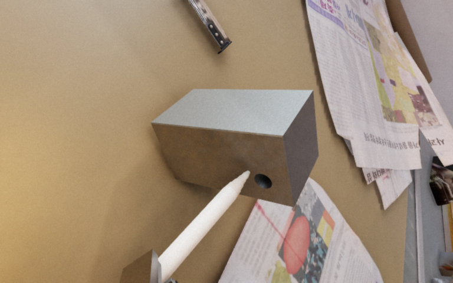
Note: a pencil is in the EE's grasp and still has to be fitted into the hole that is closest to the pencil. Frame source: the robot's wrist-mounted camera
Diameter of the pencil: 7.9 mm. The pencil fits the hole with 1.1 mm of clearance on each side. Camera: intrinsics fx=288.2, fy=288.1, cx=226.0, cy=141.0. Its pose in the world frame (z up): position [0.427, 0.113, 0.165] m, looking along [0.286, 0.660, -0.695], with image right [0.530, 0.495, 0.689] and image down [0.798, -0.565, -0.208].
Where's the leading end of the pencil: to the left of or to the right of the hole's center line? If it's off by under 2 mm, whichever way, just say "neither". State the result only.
left
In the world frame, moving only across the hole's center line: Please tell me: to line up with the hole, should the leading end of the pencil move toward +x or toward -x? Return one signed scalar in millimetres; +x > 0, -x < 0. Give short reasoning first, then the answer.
Move to the right ≈ 8.8 mm, along [0.83, 0.00, 0.56]
Move further from the camera ≈ 2.8 mm, along [0.56, 0.00, -0.83]
x: 8.8 × 0.83 + 2.8 × 0.56 = 8.9 mm
Final answer: +8.9
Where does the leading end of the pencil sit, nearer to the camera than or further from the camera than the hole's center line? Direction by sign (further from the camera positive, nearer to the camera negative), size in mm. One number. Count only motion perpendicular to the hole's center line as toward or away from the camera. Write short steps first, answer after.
Leading end at (248, 171), hole at (263, 181)
Gap along the axis ≈ 2.1 mm
Pushed straight in, it lands at (250, 168)
Its miss has a component of 3.4 px nearer to the camera
Scale that way ≈ 1.22 px/mm
Offset = 3.4 / 1.22 = 2.8 mm
Final answer: -2.8
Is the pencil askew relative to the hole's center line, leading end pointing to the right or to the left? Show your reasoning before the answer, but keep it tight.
Leading end at (248, 171)
50 mm back along its center line: (185, 243)
If it were straight, that would be at (194, 249)
The difference has a component of 11.0 px to the left
At about 2.47 px/mm, that's 11.0 / 2.47 = 4.5 mm
Its back end leans asin(4.5 / 50) = 5° that way, so its leading end points to the right
Final answer: right
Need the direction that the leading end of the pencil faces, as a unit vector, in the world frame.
[0.07, 1.00, 0.06]
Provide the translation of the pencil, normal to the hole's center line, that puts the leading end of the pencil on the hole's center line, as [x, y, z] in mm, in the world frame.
[8.9, 0.0, 2.7]
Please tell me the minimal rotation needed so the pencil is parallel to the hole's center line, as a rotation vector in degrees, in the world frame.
[-4, 0, 4]
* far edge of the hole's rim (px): (259, 186)
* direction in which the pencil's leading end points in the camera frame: [0.57, -0.52, 0.63]
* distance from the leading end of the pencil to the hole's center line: 9.3 mm
